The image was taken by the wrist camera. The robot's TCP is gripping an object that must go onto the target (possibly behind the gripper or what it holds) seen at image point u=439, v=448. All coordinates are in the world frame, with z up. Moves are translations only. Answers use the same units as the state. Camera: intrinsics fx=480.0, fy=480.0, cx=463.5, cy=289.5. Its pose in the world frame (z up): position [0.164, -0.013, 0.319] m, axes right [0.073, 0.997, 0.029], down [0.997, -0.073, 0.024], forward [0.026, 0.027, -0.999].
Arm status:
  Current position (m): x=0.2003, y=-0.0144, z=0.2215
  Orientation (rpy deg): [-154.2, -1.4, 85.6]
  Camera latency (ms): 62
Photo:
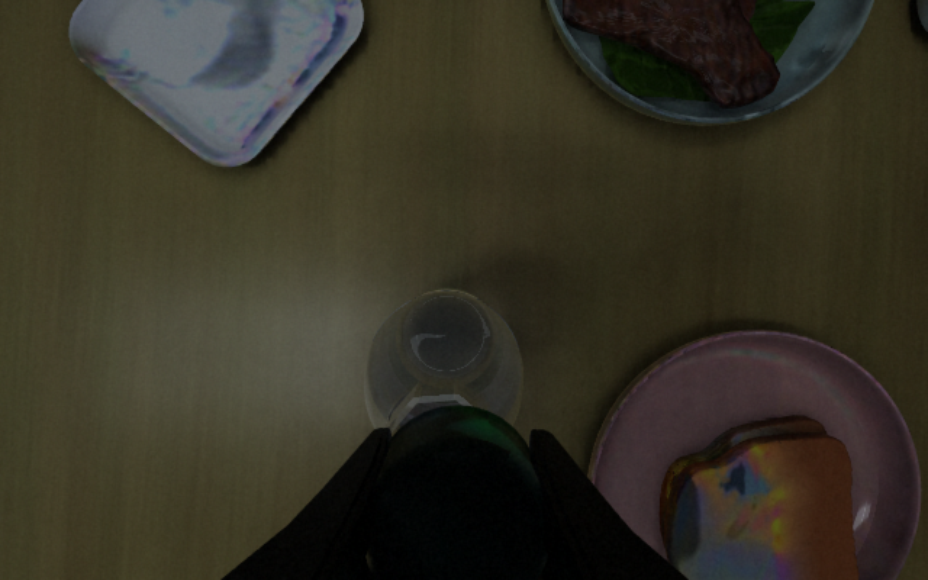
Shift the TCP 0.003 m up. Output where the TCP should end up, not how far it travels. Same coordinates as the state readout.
x=0.2003, y=-0.0144, z=0.2245

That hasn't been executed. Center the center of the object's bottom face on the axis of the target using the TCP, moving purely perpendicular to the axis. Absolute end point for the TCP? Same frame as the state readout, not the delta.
x=0.1965, y=-0.0177, z=0.2215
